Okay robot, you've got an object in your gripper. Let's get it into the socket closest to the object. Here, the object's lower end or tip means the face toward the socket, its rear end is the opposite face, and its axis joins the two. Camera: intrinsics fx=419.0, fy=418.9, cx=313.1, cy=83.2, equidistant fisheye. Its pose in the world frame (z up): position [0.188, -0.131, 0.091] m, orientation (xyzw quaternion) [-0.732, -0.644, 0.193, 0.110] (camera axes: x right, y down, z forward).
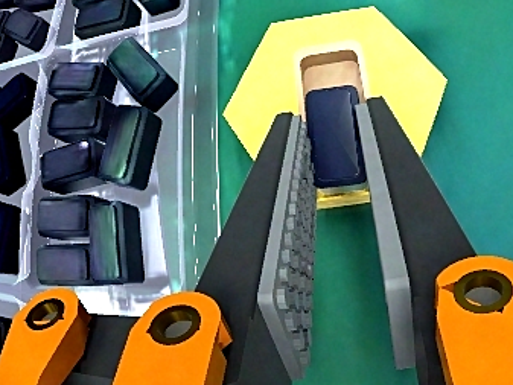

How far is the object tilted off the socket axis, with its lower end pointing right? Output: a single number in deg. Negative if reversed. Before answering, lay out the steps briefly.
Lower end at (339, 146)
10 mm back along its center line: (335, 136)
If it were straight, that would be at (336, 135)
The difference has a component of 0.7 px left
At about 3.85 px/mm, that's 0.7 / 3.85 = 0.2 mm
Its rear end leans asin(0.2 / 10) = 1° that way, so its lower end points right
Answer: +1
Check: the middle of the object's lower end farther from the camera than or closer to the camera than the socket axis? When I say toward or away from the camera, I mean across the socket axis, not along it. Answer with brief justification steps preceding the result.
Lower end at (339, 146), socket at (333, 96)
Gap along the axis ≈ 1.4 mm
Pushed straight in, it lands at (340, 147)
Its miss has a component of 50.3 px closer to the camera
Scale that way ≈ 3.22 px/mm
Offset = 50.3 / 3.22 = 15.6 mm
Answer: closer
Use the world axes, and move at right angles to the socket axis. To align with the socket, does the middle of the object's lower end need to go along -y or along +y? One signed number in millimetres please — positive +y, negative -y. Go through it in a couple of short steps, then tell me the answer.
Move right ≈ 2.1 mm, along [-0.14, 0.99, 0.00]
Move farther from the camera ≈ 15.6 mm, along [-0.99, -0.14, 0.00]
y: 2.1 × 0.99 + 15.6 × -0.14 = -0.1 mm
Answer: -0.1
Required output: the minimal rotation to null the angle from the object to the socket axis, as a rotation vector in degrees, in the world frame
[-1, 0, 0]
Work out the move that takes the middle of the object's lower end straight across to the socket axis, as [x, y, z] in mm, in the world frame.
[-15.8, 0.0, 0.0]
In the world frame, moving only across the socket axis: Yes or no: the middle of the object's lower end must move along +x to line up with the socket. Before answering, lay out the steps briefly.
Move right ≈ 2.1 mm, along [-0.14, 0.99, 0.00]
Move farther from the camera ≈ 15.6 mm, along [-0.99, -0.14, 0.00]
x: 2.1 × -0.14 + 15.6 × -0.99 = -15.7 mm
Answer: no
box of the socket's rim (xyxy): [299, 47, 371, 150]
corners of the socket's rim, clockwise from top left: (299, 56), (356, 47), (371, 141), (308, 150)
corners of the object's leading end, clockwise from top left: (310, 105), (359, 98), (370, 189), (318, 195)
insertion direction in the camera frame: [0.14, 0.41, 0.90]
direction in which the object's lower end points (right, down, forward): [0.16, 0.40, 0.90]
